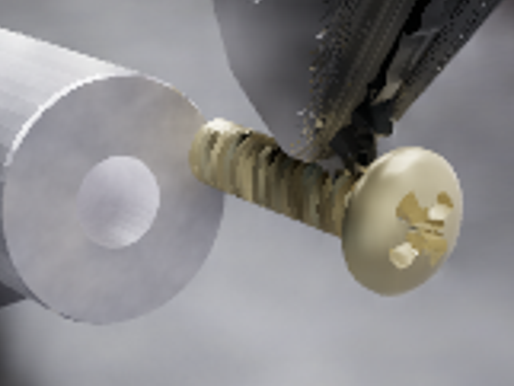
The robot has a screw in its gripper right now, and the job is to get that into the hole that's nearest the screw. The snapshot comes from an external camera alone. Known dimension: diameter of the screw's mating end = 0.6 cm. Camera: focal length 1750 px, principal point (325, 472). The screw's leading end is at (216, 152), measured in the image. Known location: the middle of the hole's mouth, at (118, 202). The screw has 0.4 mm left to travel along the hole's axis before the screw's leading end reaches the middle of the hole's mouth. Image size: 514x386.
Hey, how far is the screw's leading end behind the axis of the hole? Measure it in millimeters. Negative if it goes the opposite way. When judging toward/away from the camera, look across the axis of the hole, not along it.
7.3
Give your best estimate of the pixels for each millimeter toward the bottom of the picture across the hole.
11.5
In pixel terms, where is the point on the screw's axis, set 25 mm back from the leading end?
(402, 222)
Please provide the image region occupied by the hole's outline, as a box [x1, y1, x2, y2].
[76, 156, 158, 247]
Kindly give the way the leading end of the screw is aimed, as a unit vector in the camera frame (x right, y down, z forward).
[-0.64, -0.35, 0.69]
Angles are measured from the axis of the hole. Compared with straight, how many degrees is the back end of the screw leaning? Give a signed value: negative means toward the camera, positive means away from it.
+6°
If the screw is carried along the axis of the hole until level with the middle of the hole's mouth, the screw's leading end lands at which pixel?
(213, 151)
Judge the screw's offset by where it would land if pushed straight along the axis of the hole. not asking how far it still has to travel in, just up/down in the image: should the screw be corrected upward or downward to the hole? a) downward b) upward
a
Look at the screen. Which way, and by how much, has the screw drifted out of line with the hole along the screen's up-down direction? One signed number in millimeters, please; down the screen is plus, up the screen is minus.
-7.3 mm
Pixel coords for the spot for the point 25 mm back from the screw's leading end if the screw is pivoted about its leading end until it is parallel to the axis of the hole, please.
(380, 213)
